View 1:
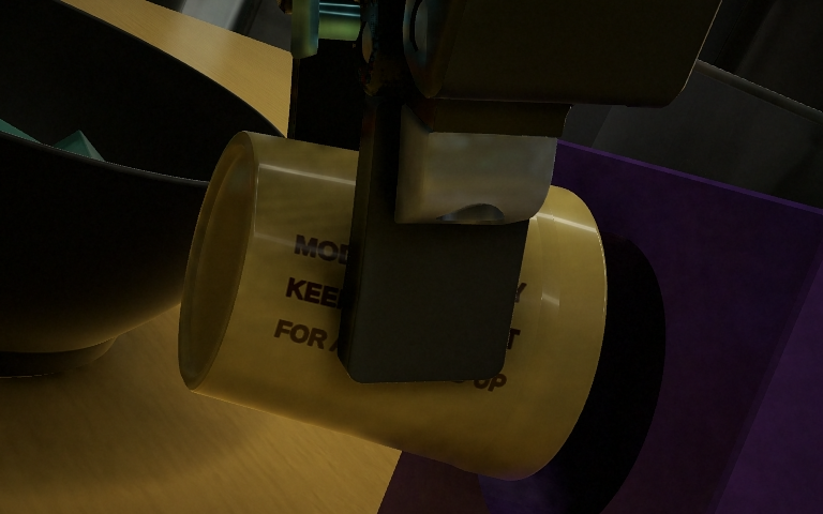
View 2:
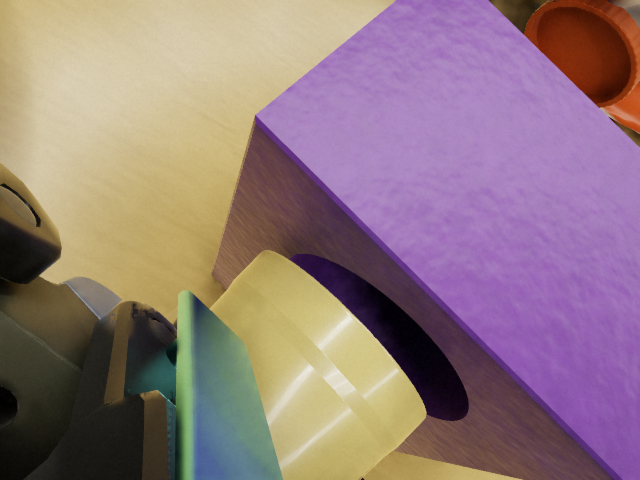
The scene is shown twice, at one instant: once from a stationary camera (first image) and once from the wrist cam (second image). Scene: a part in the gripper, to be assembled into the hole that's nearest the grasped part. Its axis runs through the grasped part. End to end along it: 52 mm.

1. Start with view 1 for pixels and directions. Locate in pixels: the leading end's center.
(528, 331)

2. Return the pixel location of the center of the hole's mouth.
(560, 383)

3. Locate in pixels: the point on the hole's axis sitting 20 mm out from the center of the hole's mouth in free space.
(453, 349)

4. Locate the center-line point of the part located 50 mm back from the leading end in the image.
(224, 271)

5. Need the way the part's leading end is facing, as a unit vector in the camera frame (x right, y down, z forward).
[0.91, 0.20, 0.37]

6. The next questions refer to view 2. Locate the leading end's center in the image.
(339, 334)

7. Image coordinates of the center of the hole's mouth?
(369, 339)

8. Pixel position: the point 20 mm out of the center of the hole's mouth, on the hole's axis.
(306, 412)

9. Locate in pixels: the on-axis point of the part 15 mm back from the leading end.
(285, 388)

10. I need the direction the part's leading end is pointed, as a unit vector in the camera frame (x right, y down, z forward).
[0.71, -0.66, 0.25]

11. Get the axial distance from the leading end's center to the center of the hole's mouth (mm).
5.3 mm

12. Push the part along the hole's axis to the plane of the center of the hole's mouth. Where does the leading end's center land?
(356, 315)

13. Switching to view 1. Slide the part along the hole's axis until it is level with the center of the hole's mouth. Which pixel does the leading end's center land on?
(554, 340)

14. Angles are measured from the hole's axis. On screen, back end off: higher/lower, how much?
Lower, 6°

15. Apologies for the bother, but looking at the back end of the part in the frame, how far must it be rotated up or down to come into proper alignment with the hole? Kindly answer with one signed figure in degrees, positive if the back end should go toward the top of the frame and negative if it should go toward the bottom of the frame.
+6°

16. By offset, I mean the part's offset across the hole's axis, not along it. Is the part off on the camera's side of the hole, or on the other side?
the other side

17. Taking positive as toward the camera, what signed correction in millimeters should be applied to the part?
+5.3 mm

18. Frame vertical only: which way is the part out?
Toward the top

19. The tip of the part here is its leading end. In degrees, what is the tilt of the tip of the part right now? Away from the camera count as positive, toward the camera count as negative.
-3°
